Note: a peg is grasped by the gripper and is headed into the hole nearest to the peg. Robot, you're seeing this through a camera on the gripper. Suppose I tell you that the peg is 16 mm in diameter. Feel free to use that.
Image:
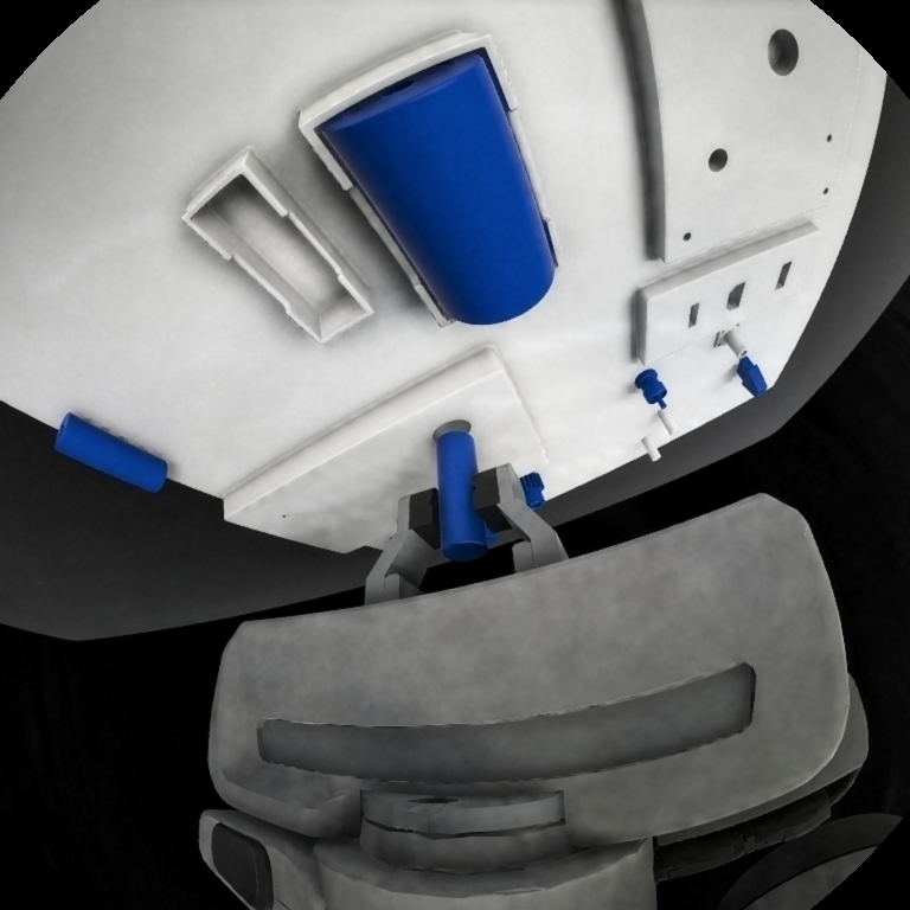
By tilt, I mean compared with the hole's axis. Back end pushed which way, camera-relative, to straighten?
Away from the camera.
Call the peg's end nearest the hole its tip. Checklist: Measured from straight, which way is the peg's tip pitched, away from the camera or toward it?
The tip is pitched 12° away from the camera.
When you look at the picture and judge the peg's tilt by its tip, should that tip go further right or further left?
The tip should go further left.
